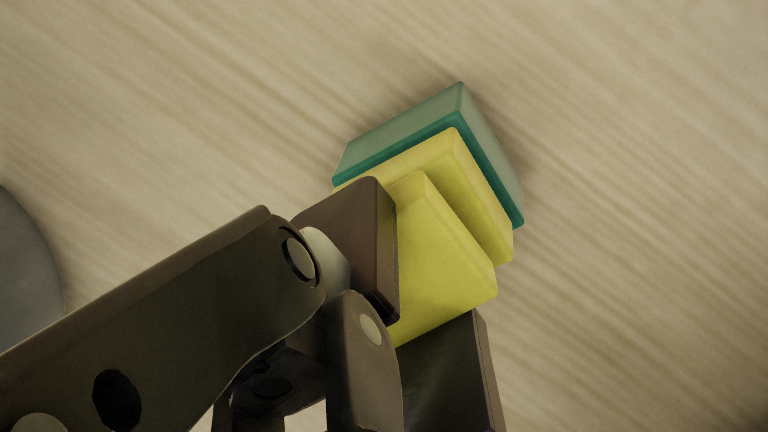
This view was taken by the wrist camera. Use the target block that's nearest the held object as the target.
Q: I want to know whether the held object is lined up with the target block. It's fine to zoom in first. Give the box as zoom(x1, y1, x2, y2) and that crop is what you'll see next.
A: zoom(230, 72, 590, 432)
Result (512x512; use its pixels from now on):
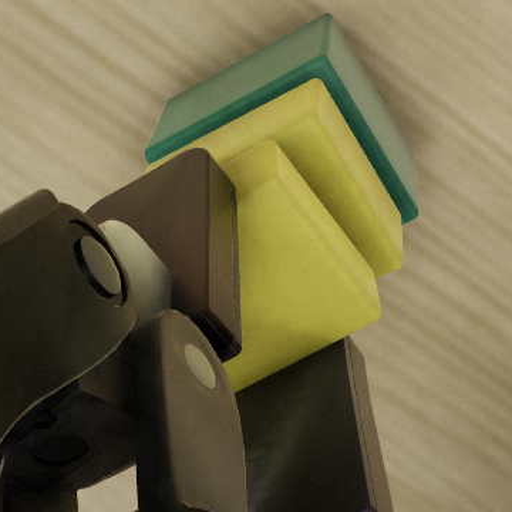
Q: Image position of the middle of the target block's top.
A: (265, 239)
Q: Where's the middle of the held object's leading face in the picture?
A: (229, 258)
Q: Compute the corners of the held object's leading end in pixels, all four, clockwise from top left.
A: (81, 245), (271, 133), (375, 271), (194, 366)
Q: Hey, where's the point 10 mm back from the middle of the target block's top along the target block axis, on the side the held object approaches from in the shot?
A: (259, 273)
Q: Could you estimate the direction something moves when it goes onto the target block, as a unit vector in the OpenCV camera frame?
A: [0.12, -0.44, 0.89]
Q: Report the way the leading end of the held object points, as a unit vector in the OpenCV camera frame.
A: [-0.01, -0.55, 0.83]
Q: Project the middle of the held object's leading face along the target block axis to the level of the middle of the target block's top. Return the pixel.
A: (235, 236)
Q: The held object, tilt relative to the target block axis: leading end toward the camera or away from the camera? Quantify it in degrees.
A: 6° toward
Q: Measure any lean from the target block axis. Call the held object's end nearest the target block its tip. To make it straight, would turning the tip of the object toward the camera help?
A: No
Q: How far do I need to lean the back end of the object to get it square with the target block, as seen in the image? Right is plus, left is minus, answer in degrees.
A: -9°
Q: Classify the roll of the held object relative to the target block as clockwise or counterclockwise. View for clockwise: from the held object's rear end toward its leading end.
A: Counterclockwise
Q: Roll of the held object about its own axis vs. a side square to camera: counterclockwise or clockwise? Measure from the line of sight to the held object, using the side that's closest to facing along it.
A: Counterclockwise
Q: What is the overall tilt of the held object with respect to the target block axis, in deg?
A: 10
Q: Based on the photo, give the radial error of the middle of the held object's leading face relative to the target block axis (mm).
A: 4.6
